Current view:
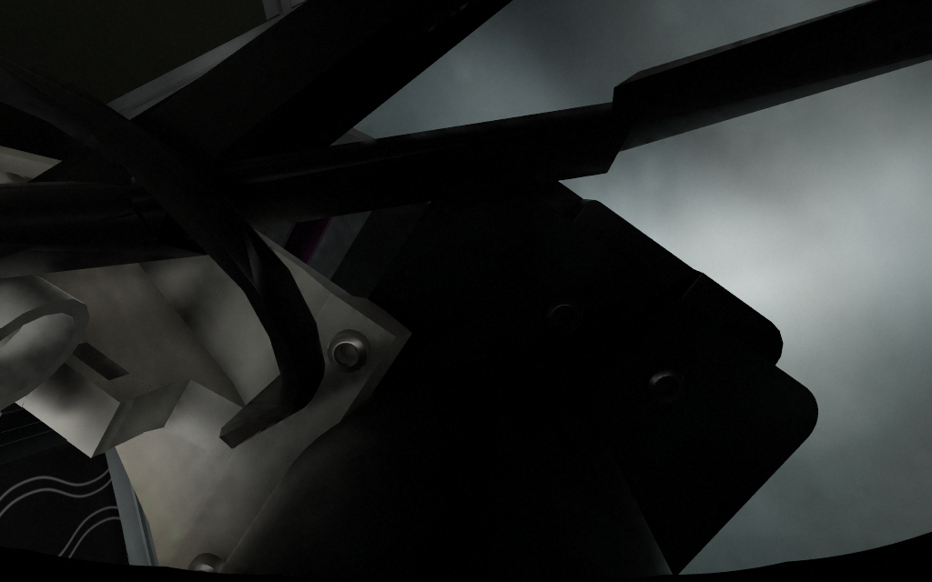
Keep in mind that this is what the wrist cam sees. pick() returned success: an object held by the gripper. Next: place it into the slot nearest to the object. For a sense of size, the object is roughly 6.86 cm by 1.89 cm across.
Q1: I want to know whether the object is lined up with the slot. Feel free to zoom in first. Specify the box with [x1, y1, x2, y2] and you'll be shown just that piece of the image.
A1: [60, 20, 540, 500]
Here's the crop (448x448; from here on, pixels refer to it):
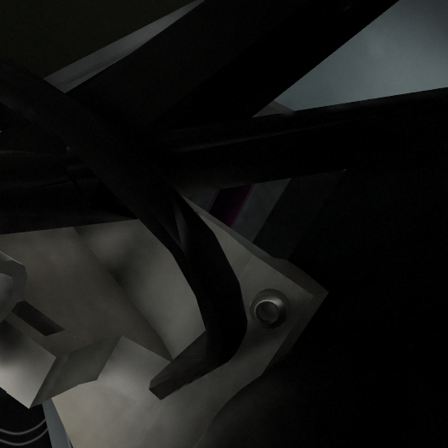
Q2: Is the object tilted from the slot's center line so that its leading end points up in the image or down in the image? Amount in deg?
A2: Up, 1°
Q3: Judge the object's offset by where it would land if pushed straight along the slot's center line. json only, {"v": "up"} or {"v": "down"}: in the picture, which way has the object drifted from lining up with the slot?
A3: {"v": "up"}
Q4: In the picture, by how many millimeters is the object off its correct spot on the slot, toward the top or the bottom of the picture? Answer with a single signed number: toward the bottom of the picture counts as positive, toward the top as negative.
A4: -15.0 mm
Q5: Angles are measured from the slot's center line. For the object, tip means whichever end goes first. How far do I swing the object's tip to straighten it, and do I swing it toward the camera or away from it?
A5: 4°, away from the camera
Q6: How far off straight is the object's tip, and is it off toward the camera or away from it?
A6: 4°, toward the camera
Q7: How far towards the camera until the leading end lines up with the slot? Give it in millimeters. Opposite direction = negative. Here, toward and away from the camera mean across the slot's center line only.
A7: -21.1
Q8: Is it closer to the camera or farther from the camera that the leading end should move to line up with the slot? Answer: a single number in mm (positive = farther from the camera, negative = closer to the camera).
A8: 21.1
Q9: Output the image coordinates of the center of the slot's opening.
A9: (218, 223)
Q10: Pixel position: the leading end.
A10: (272, 221)
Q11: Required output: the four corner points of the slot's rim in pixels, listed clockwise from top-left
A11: (237, 154), (264, 161), (201, 282), (170, 287)
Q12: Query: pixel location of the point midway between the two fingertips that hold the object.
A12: (381, 300)
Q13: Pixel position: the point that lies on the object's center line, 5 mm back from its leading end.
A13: (281, 228)
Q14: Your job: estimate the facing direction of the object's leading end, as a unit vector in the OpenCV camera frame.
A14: [-0.80, -0.58, 0.15]
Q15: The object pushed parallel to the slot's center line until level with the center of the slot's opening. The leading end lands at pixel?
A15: (217, 181)
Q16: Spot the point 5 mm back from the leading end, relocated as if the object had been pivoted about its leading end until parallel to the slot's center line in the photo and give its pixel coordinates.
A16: (281, 227)
